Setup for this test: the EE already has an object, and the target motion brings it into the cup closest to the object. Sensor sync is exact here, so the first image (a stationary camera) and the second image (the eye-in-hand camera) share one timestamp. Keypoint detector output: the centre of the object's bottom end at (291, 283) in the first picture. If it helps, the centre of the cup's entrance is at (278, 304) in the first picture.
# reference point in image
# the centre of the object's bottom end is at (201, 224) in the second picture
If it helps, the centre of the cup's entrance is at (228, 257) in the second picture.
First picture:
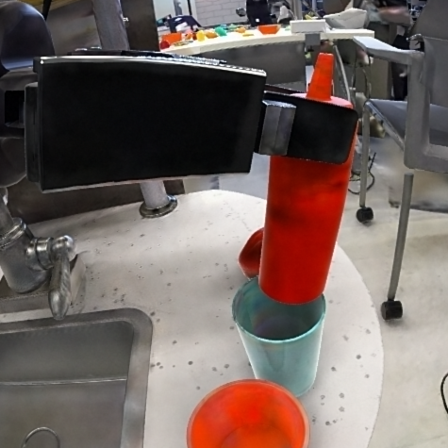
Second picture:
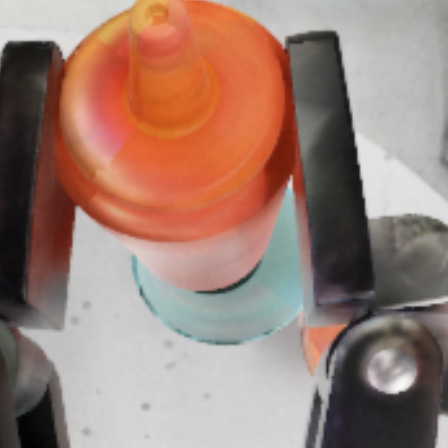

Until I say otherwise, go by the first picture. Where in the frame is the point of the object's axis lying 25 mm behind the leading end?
(295, 241)
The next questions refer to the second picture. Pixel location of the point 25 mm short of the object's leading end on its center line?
(198, 212)
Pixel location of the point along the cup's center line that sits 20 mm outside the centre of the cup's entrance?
(236, 262)
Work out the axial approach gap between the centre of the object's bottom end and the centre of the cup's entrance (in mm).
5.6
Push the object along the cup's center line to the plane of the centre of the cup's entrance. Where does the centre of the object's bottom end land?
(200, 224)
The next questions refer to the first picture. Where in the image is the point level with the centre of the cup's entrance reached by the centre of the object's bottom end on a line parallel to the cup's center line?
(292, 291)
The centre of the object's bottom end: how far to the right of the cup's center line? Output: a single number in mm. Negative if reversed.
7.5
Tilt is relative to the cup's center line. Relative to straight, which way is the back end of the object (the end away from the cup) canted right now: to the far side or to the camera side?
Far side
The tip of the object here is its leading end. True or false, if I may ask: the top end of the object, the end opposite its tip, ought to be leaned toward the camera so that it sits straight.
True
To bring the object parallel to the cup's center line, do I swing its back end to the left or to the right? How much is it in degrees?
5.9 degrees left
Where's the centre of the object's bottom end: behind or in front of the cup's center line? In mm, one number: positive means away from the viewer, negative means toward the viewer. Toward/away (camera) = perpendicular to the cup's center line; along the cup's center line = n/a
8.6
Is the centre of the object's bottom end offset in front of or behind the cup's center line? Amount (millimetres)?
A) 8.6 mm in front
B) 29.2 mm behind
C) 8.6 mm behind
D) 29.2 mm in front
C
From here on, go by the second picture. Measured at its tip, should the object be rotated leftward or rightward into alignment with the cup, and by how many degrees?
Leftward, 4.0°
